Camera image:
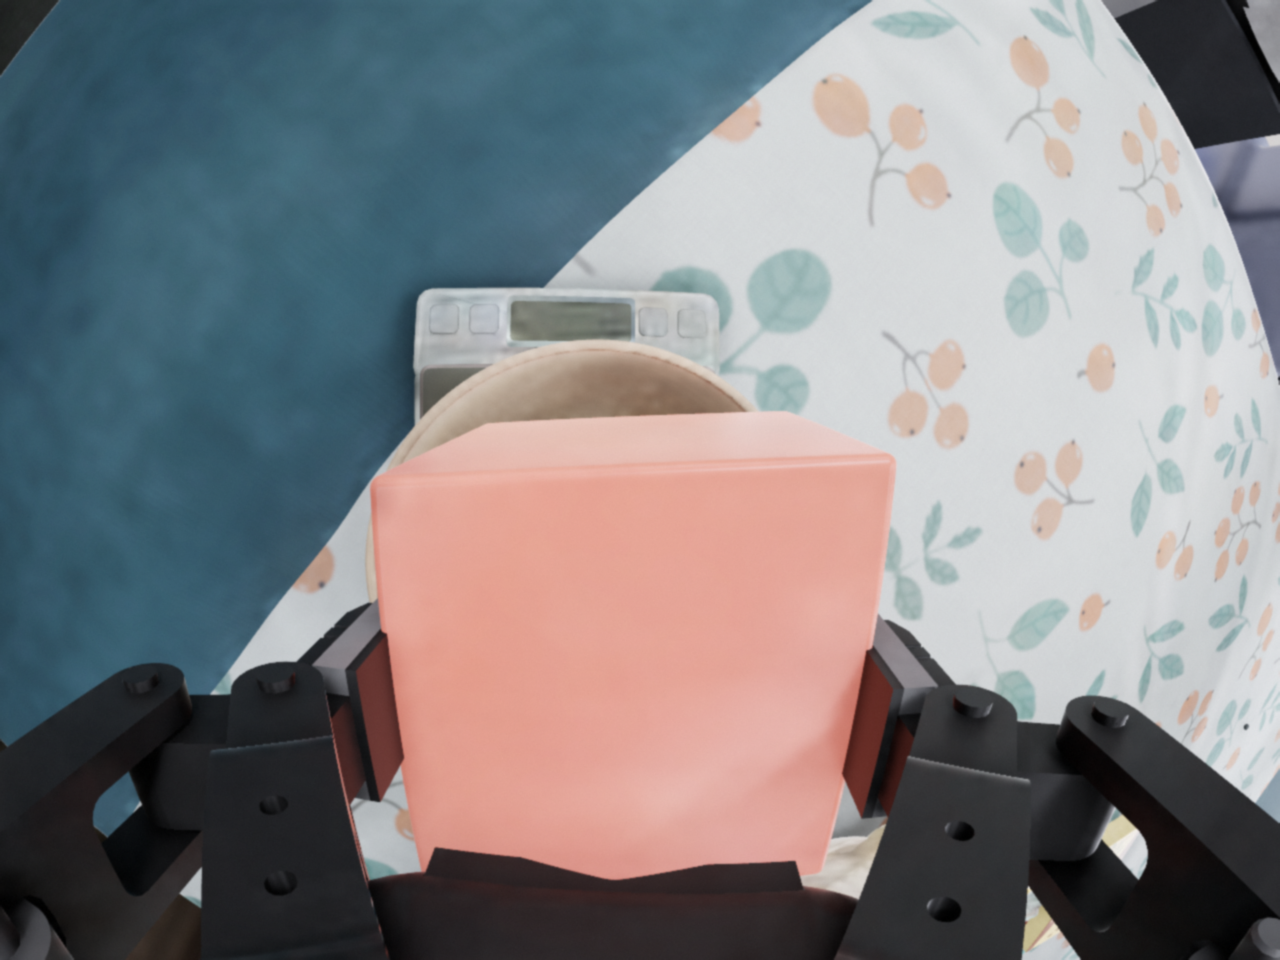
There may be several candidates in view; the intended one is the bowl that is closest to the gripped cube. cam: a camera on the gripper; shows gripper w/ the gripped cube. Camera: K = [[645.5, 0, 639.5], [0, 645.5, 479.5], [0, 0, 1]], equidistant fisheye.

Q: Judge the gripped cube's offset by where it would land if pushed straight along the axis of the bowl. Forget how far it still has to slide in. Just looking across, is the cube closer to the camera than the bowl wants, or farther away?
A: closer
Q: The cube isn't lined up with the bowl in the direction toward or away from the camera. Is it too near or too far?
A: Too near
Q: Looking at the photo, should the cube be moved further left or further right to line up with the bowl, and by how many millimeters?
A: Further left, 9 mm
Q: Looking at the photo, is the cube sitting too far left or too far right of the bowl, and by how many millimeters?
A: Too far right, 9 mm
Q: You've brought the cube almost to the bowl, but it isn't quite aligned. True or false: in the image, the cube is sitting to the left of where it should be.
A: False
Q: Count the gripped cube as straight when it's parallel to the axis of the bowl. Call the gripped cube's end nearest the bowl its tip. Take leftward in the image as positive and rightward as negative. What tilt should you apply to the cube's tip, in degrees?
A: 9°
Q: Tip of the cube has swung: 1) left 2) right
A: 2
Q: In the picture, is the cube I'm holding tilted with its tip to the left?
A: No
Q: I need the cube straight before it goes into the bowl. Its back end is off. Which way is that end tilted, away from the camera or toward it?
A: Toward the camera.
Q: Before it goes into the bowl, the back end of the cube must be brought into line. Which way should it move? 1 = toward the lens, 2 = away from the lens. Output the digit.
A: 2
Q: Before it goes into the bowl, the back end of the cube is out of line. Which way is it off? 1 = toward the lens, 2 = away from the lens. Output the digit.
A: 1
